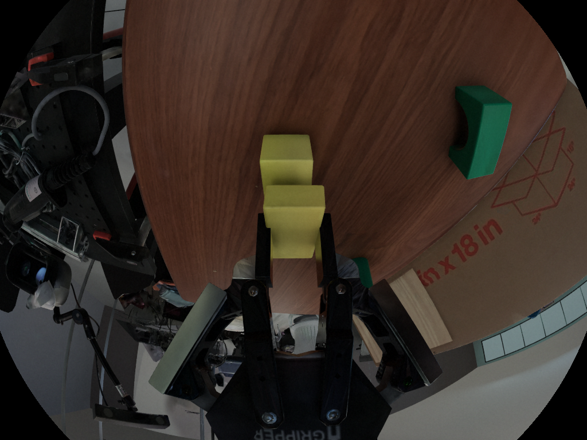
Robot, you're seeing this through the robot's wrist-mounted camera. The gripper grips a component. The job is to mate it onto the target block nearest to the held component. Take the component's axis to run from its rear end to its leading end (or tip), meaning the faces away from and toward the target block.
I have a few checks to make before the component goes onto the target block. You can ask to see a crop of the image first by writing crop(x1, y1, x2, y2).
crop(230, 120, 380, 270)
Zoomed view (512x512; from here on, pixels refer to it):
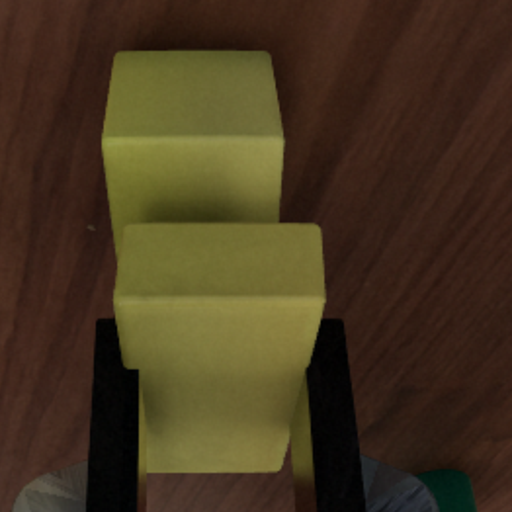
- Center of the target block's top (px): (194, 211)
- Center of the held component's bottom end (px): (216, 332)

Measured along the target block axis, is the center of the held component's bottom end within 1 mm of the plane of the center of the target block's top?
No
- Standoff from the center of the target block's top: 9.0 mm
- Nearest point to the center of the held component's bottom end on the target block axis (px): (195, 249)
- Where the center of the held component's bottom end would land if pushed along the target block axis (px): (215, 295)

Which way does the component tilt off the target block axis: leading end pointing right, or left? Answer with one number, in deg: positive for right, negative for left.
0

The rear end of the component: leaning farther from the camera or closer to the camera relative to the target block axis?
Farther

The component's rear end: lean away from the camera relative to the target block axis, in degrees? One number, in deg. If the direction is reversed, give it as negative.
7

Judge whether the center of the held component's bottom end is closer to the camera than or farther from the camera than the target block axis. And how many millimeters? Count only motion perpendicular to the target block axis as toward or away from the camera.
Farther, 20.6 mm

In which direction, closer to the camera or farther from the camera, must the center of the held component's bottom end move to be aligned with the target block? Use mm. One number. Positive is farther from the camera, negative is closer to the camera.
-20.6

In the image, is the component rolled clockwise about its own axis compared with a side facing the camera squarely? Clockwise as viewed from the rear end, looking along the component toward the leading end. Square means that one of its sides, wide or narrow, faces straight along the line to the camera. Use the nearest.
Yes
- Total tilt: 7°
